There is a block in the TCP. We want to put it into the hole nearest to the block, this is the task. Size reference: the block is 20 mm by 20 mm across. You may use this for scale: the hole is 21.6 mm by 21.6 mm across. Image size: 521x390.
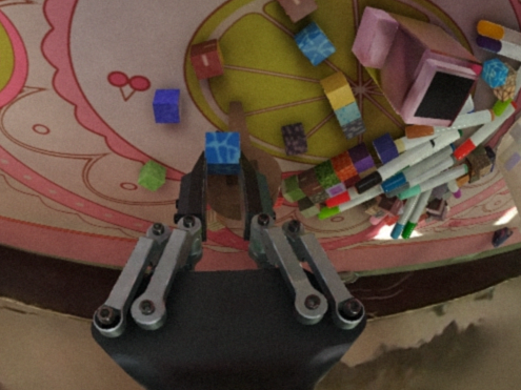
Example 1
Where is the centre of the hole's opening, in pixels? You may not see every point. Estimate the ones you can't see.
[242, 172]

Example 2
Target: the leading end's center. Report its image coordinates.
[222, 159]

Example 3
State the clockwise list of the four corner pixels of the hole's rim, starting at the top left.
[225, 160], [257, 159], [260, 184], [226, 185]

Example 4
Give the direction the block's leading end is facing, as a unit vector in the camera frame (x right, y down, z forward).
[-0.04, 0.43, 0.90]

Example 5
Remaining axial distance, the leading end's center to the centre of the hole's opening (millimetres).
9.6 mm

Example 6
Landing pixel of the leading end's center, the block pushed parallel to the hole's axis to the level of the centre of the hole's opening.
[221, 169]

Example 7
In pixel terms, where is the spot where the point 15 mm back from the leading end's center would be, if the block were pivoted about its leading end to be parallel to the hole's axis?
[222, 142]

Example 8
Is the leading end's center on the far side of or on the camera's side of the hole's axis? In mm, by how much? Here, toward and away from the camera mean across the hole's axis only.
1.1 mm to the far side

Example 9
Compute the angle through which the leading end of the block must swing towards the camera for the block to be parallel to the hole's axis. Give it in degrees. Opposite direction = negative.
21
